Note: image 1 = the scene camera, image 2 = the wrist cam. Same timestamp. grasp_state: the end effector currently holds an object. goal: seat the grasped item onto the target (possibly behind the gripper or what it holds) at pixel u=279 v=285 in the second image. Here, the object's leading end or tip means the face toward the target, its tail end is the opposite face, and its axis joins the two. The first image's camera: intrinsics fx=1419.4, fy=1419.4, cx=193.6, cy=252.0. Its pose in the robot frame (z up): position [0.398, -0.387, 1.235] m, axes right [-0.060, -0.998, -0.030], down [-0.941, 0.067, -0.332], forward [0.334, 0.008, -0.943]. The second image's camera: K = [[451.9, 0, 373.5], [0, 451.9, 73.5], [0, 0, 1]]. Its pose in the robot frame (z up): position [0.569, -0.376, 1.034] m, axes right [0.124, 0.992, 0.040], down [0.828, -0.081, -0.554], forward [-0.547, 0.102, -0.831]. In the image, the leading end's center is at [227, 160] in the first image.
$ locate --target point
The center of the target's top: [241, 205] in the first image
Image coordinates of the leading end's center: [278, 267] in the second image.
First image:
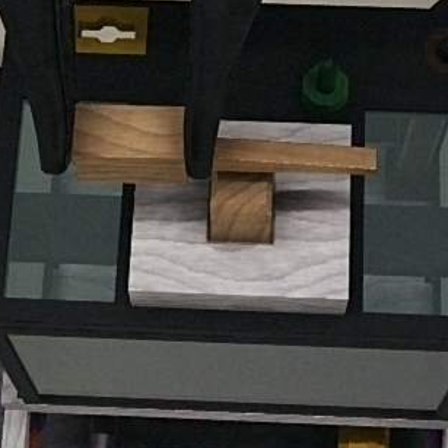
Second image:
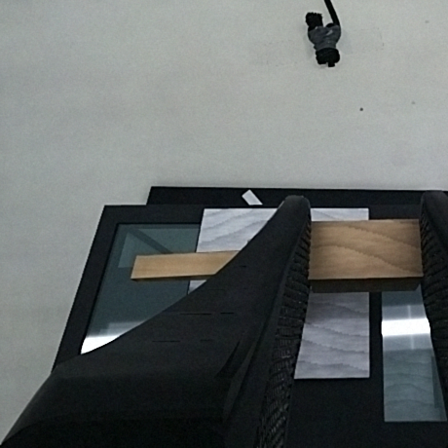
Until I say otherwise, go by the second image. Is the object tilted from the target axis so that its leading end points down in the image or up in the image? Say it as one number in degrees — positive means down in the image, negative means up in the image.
1.6

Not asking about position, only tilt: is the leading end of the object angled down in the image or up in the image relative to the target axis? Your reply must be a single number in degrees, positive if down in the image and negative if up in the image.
1.6
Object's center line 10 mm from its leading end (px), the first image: [227, 145]
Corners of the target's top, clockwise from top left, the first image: [139, 115], [352, 123], [349, 300], [126, 291]
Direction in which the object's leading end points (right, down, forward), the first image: [0.02, 0.31, 0.95]
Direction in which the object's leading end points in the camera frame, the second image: [-0.03, 0.58, 0.82]
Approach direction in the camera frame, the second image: [-0.04, 0.55, 0.83]
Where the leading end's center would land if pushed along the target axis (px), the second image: [290, 285]
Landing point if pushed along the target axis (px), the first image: [228, 205]
